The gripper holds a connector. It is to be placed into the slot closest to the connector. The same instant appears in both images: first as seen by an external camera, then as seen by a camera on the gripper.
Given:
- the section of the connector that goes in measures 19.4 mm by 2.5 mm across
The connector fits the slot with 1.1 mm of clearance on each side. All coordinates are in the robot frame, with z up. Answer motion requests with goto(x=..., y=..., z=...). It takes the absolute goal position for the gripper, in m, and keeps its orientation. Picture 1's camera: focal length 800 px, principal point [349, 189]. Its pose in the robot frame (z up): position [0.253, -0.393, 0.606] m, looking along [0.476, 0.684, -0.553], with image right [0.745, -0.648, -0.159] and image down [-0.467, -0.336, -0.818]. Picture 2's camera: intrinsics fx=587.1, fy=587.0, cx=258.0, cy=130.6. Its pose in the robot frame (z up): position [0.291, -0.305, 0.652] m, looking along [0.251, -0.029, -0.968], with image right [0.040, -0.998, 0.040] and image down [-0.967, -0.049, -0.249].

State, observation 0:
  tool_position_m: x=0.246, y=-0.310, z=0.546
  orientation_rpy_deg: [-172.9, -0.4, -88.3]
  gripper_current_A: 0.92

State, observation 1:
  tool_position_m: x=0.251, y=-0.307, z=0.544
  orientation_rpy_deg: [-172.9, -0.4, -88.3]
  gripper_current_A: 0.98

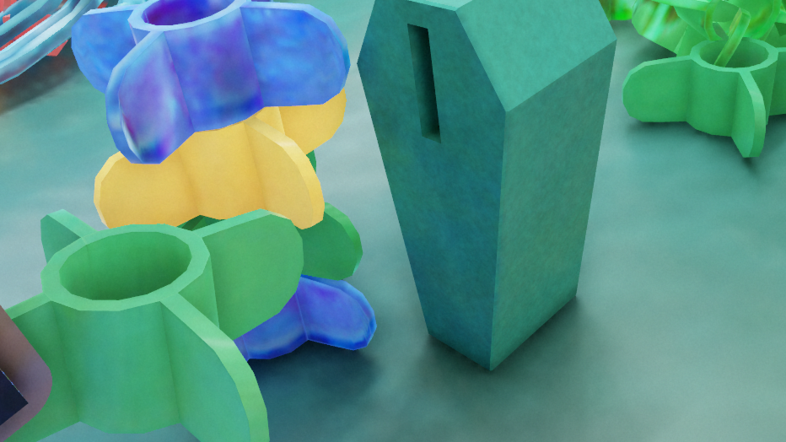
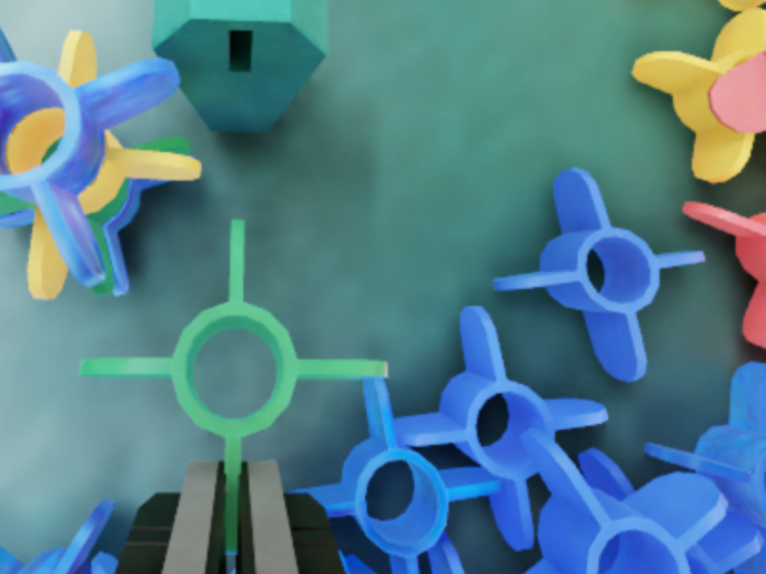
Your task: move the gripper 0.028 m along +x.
goto(x=0.279, y=-0.307, z=0.544)

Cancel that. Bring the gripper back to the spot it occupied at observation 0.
goto(x=0.246, y=-0.310, z=0.546)

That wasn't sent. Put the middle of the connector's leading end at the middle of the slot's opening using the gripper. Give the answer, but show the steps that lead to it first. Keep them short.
Now at x=0.251, y=-0.307, z=0.544
Move by x=0.032, y=0.001, z=0.014
x: 0.251 + 0.032 = 0.283
y: -0.307 + 0.001 = -0.306
z: 0.544 + 0.014 = 0.558
Answer: goto(x=0.283, y=-0.306, z=0.558)
